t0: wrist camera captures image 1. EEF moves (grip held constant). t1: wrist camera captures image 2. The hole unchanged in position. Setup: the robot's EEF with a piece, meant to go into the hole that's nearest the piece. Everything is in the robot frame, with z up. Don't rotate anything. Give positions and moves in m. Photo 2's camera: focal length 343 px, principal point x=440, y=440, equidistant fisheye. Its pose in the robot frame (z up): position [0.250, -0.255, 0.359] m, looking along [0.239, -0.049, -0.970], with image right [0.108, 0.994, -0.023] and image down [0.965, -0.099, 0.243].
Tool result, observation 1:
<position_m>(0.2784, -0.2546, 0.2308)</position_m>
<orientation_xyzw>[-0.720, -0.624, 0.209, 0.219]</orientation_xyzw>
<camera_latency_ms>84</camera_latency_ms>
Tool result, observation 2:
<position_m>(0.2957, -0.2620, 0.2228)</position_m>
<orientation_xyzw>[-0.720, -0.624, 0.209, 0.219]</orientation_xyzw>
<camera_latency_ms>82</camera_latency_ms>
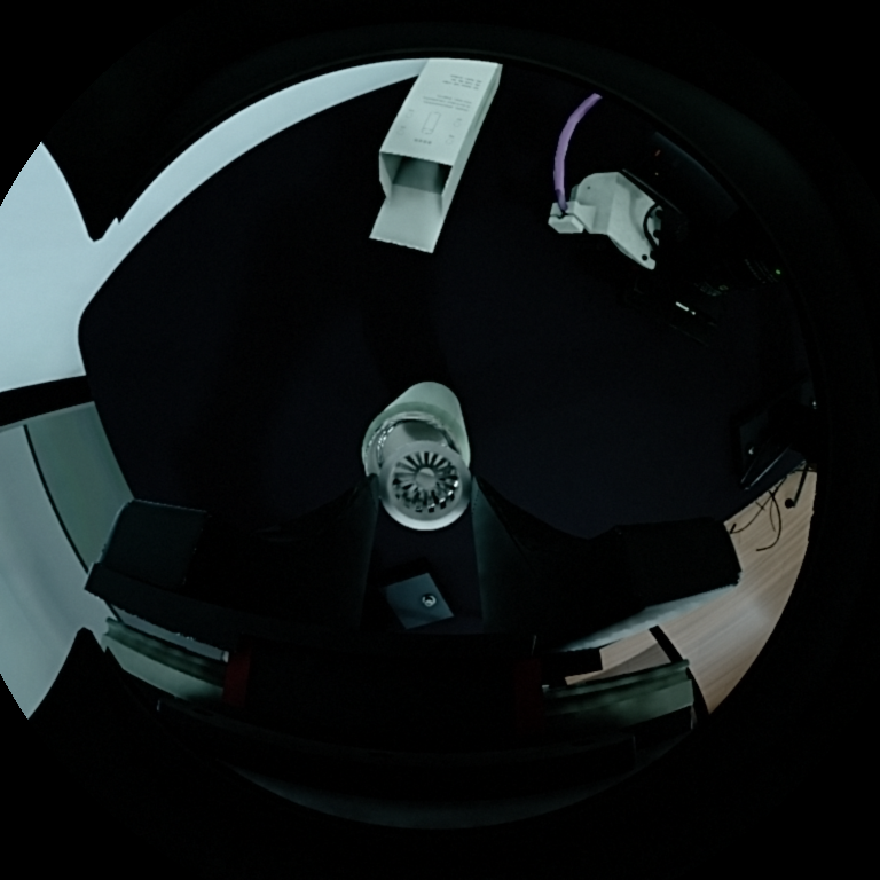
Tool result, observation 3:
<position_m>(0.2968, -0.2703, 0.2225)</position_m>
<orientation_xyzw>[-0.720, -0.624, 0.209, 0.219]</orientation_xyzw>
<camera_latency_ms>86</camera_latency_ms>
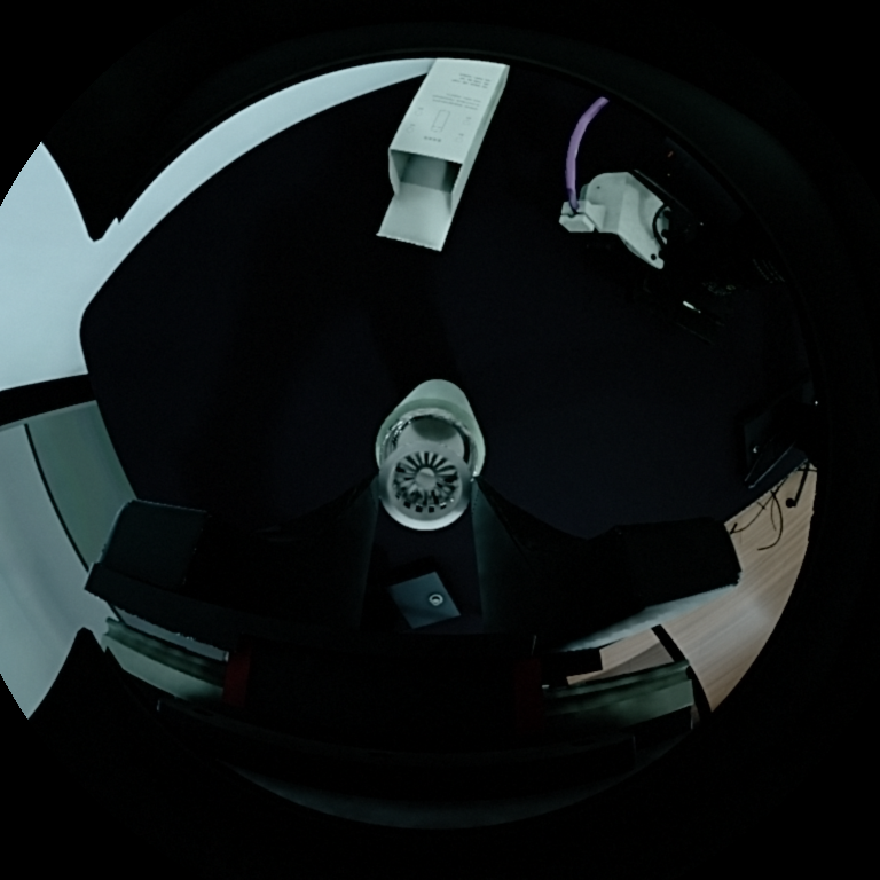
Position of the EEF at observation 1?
(0.2784, -0.2546, 0.2308)

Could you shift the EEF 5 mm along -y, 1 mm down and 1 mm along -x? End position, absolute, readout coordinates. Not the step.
(0.2958, -0.2753, 0.2215)

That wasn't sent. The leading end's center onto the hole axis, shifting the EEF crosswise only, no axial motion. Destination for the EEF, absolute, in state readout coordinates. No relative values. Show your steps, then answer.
Now at (0.2968, -0.2703, 0.2225)
Move by (-0.0047, 0.0011, 0.0000)
x: 0.2968 - 0.0047 = 0.2921
y: -0.2703 + 0.0011 = -0.2692
z: 0.2225 + 0.0000 = 0.2225
Answer: (0.2921, -0.2692, 0.2225)
